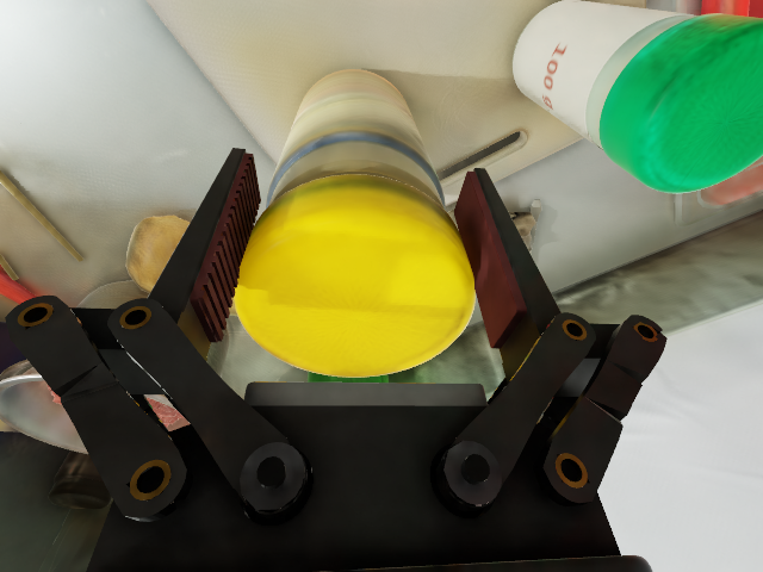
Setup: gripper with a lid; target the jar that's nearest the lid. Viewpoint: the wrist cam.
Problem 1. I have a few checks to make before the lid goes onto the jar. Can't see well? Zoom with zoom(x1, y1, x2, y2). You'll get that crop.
zoom(230, 0, 640, 410)
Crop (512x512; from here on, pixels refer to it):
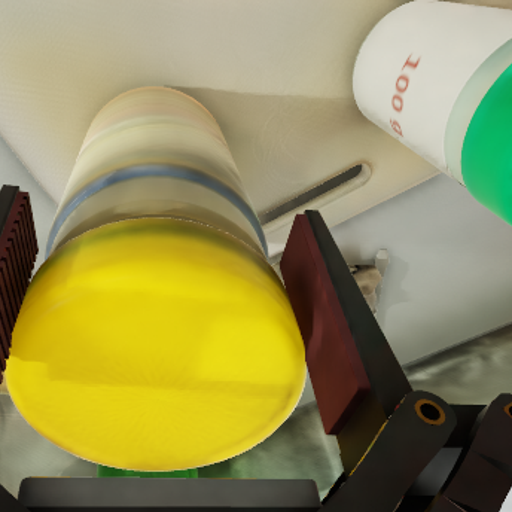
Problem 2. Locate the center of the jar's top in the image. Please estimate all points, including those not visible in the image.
(160, 320)
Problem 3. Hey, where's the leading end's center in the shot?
(159, 338)
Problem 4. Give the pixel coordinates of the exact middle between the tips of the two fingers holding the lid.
(164, 210)
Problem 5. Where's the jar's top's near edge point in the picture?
(157, 203)
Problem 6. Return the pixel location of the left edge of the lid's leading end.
(25, 339)
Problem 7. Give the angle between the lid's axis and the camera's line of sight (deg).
43°
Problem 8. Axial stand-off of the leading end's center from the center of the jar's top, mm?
9 mm
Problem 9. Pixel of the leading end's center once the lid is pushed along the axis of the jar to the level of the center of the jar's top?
(158, 322)
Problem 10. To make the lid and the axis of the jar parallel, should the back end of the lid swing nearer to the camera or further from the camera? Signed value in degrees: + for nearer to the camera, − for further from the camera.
+4
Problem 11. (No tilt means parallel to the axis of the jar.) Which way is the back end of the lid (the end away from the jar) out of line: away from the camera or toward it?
Away from the camera
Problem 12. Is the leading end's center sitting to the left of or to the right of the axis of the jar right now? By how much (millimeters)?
0 mm
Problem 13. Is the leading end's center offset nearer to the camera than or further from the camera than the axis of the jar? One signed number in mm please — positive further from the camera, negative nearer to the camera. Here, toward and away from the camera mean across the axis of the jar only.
+1
